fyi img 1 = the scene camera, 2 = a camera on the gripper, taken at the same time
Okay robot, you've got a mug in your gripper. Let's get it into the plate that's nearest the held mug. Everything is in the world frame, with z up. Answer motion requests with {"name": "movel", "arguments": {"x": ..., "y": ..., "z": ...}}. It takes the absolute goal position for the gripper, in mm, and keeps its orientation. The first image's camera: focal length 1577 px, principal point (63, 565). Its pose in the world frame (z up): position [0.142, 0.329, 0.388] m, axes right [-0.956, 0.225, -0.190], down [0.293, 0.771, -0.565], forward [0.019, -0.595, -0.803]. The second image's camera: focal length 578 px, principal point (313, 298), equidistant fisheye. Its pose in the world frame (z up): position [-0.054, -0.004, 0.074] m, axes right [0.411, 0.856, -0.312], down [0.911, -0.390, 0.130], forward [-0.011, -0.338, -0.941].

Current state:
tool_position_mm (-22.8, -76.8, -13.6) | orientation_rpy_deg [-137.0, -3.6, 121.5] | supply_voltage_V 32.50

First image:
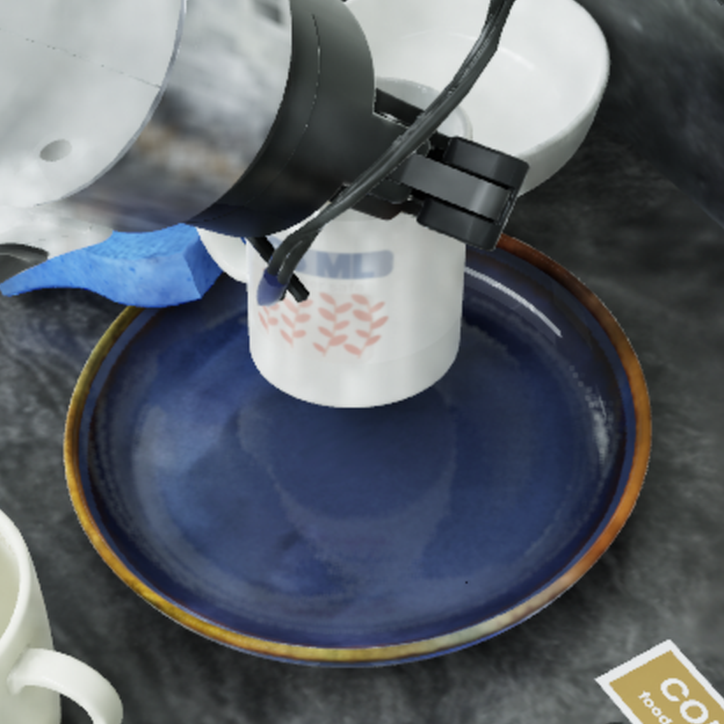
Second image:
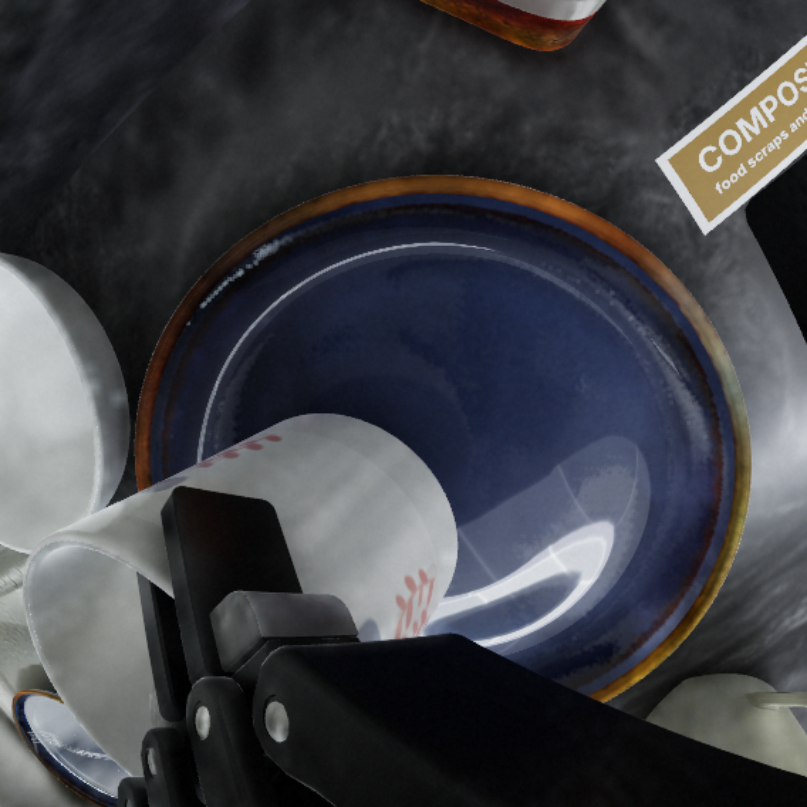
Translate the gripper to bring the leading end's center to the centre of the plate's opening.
{"name": "movel", "arguments": {"x": -11.5, "y": -52.6, "z": -25.8}}
